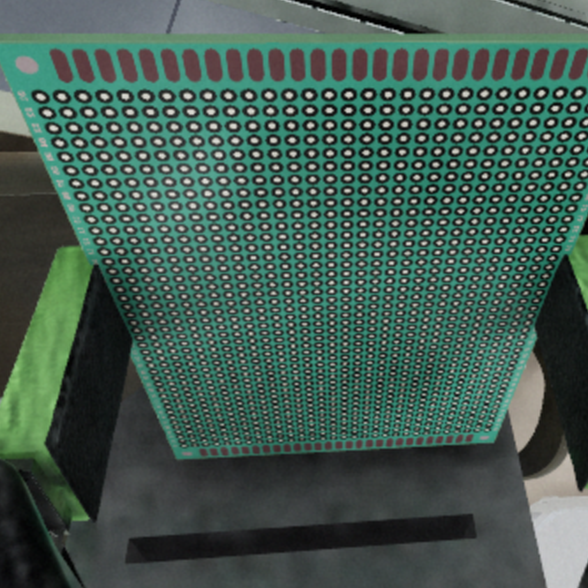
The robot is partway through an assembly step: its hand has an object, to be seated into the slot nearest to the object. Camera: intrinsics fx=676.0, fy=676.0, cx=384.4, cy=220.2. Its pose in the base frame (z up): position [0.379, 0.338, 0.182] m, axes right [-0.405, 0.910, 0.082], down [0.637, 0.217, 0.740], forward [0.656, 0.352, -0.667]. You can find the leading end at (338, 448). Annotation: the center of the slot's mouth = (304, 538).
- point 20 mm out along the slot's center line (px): (300, 508)
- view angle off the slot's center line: 17.5°
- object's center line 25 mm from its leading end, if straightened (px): (337, 401)
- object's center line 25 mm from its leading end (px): (338, 402)
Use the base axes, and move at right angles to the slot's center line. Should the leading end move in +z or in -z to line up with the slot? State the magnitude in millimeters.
18.3 mm +z
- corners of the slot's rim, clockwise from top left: (128, 538), (472, 513), (476, 538), (124, 564)
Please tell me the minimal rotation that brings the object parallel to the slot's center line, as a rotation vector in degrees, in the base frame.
[0, -1, 1]
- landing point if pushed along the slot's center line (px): (338, 462)
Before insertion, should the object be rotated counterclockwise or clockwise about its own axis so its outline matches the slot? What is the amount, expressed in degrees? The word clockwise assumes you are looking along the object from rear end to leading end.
0.2° counterclockwise
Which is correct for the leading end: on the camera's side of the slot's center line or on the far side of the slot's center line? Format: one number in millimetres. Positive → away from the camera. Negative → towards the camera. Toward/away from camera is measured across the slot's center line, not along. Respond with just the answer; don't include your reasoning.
+17.8
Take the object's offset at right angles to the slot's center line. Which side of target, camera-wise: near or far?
Far.
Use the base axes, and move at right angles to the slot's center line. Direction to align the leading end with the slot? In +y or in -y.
-y
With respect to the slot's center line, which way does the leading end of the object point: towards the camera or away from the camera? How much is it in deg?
0.7° away
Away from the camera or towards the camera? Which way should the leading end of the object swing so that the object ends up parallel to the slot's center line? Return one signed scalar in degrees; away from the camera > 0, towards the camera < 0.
-0.7
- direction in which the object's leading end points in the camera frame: [-0.05, 0.66, 0.75]
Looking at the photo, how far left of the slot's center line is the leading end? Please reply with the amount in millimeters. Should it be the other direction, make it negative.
-10.1
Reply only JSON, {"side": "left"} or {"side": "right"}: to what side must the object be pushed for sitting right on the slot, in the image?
{"side": "left"}
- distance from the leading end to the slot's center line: 20.4 mm
